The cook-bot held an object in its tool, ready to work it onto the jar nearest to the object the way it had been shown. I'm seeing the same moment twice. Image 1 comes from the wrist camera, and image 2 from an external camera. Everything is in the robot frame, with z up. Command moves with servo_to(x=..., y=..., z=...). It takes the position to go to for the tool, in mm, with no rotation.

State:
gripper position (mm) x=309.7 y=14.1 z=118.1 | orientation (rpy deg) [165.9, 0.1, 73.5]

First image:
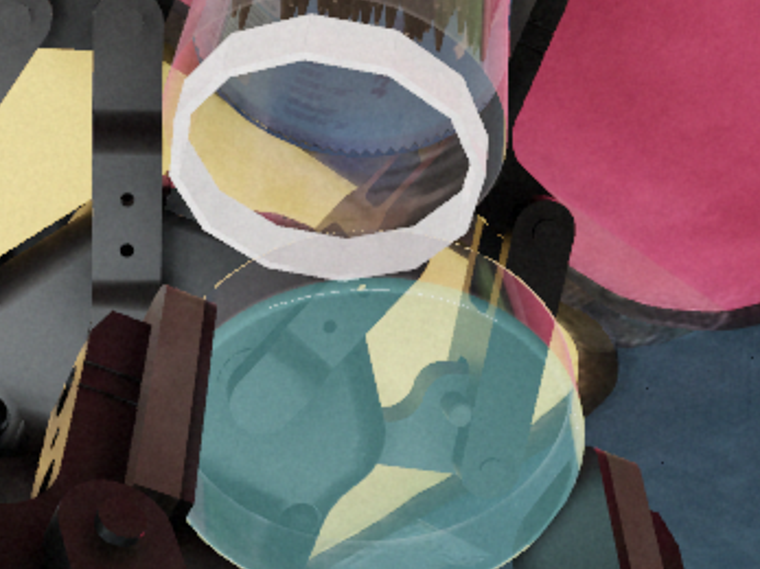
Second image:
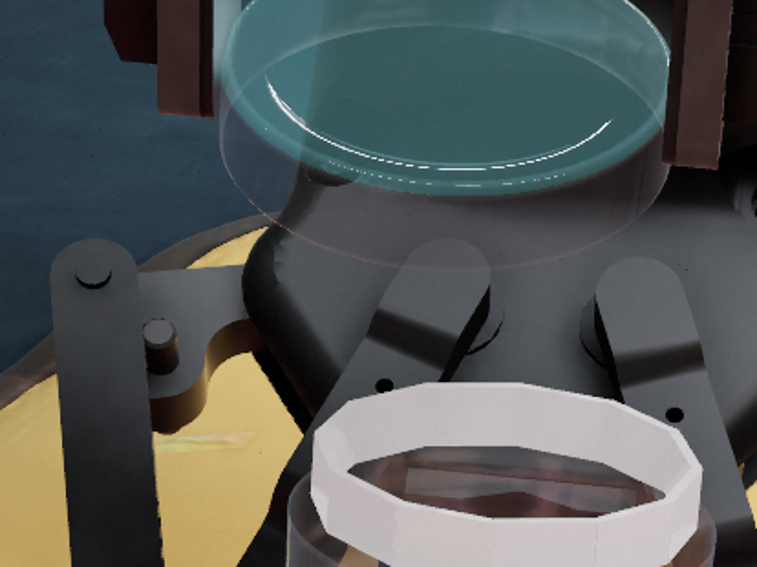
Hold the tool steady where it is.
servo_to(x=309.7, y=14.1, z=118.1)
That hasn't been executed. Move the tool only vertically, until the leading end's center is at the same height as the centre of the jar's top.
servo_to(x=309.7, y=14.1, z=78.0)
